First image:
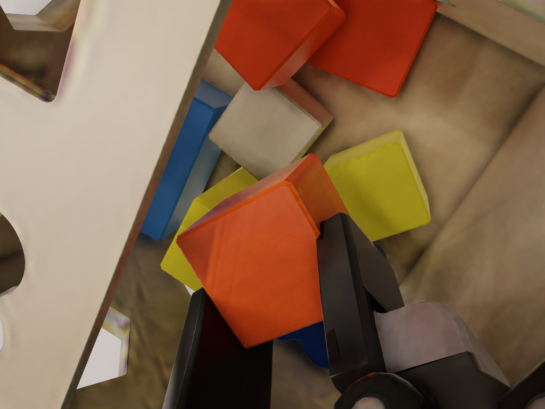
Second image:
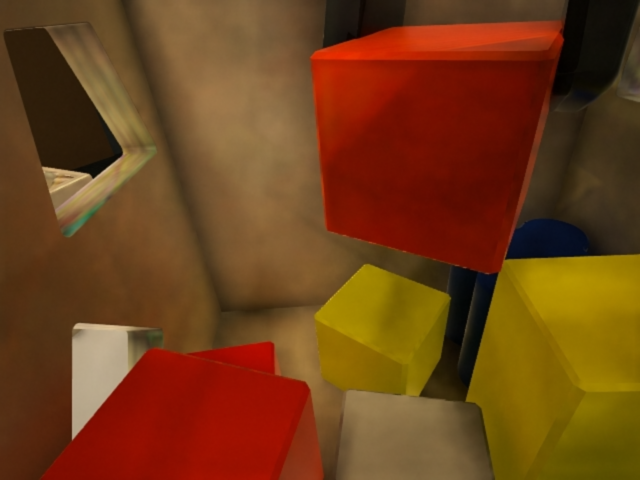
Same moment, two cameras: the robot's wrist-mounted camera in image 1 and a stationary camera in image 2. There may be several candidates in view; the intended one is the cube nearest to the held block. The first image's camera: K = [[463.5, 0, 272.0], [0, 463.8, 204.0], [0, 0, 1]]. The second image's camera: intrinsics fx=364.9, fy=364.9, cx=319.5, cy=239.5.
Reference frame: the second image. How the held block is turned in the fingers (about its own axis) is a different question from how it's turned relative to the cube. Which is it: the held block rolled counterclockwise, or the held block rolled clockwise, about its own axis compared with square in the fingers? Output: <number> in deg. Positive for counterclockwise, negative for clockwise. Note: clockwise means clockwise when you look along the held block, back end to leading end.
-4

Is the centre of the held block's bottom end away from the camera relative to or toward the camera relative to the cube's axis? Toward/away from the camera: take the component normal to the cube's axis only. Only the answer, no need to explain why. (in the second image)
Toward

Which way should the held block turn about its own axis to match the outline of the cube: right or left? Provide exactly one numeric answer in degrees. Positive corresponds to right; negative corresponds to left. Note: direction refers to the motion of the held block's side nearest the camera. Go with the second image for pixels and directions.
-6
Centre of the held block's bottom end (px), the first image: (294, 225)
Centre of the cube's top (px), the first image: (372, 198)
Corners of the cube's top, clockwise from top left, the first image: (314, 173), (399, 139), (433, 223), (348, 250)
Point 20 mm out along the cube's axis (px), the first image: (368, 217)
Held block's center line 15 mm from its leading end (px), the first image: (279, 247)
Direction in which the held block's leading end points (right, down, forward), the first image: [0.26, -0.29, 0.92]
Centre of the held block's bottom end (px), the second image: (429, 211)
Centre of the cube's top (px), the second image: (382, 304)
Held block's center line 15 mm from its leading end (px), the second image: (437, 130)
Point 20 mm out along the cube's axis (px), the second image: (384, 247)
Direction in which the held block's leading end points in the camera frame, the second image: [0.08, 0.82, 0.56]
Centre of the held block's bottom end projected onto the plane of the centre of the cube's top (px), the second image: (414, 352)
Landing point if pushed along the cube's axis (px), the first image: (320, 185)
